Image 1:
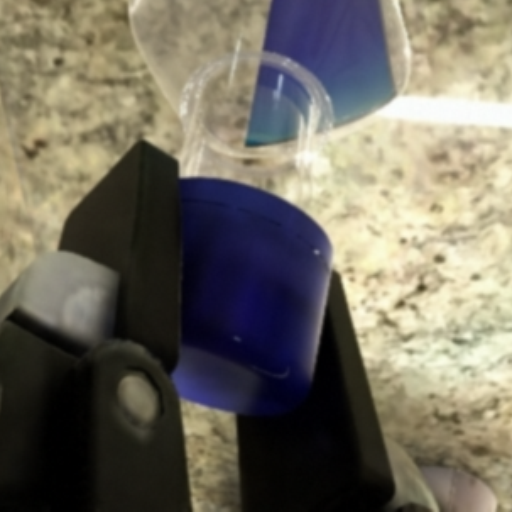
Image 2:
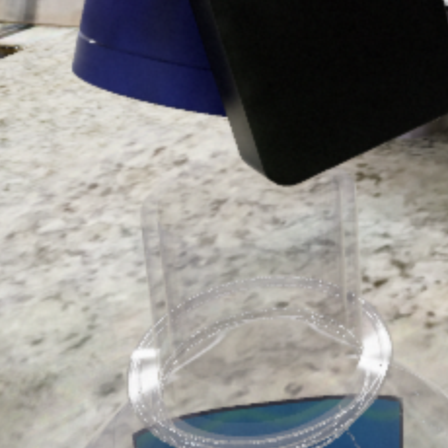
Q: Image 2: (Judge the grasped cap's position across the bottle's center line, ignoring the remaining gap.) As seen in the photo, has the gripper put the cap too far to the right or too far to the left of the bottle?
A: It has put it too far to the left.
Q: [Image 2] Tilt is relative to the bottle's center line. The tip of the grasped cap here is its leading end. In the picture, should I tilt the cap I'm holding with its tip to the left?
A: No
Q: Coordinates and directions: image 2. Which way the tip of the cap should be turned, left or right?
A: It should be turned to the right.
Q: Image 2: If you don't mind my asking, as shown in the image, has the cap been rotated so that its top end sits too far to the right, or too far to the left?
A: Its top end sits 15° too far to the right.
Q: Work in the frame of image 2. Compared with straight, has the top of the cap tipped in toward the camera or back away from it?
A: It has tipped 10 degrees back away from the camera.
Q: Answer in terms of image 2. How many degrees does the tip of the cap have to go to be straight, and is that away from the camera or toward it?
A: 10°, away from the camera
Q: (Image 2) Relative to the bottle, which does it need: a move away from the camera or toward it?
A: away
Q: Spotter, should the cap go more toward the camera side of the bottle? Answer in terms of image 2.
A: No
